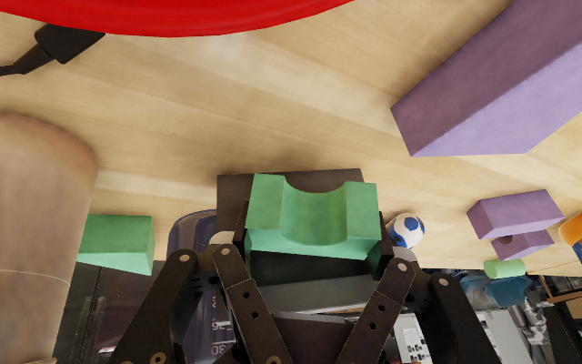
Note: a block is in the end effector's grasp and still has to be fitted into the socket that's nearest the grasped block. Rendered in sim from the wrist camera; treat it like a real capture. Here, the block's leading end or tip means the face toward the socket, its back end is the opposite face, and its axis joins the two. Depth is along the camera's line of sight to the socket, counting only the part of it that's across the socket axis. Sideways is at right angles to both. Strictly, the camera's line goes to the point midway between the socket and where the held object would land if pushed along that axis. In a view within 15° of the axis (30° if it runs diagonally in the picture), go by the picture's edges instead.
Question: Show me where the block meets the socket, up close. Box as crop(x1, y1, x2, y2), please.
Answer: crop(230, 130, 430, 330)
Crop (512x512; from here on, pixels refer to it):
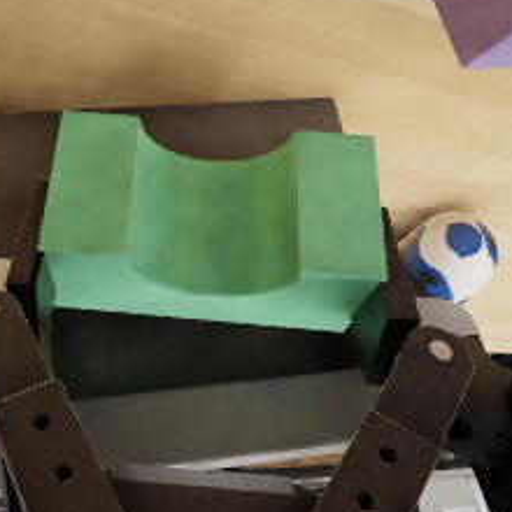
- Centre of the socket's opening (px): [199, 303]
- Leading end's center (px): [201, 252]
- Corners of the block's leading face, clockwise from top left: [73, 180], [336, 202], [344, 333], [52, 307]
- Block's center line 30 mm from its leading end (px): [212, 201]
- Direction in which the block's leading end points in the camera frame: [-0.03, 0.53, 0.85]
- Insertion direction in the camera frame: [-0.10, 0.53, 0.84]
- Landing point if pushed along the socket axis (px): [198, 260]
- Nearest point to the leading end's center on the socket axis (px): [203, 296]
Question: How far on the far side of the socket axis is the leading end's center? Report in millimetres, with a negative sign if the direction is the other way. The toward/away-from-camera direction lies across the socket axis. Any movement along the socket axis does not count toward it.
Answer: 11.0
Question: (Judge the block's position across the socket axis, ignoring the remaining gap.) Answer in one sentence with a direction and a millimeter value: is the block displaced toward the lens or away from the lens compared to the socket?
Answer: It is displaced 11.0 mm away from the lens.
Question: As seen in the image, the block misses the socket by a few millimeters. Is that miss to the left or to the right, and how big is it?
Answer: To the left, 5.0 mm
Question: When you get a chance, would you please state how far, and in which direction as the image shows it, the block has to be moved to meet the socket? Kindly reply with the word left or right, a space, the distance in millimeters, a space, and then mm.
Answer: right 5.0 mm
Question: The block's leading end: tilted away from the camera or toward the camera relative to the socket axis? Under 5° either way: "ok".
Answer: ok
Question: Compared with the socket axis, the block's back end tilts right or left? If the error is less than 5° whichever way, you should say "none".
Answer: none
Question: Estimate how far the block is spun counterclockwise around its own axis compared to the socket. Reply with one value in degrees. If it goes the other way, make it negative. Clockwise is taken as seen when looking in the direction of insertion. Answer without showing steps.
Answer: -12
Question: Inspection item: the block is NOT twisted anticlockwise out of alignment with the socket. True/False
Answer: True
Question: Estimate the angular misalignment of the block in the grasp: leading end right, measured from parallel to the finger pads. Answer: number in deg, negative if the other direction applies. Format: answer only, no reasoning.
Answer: 0
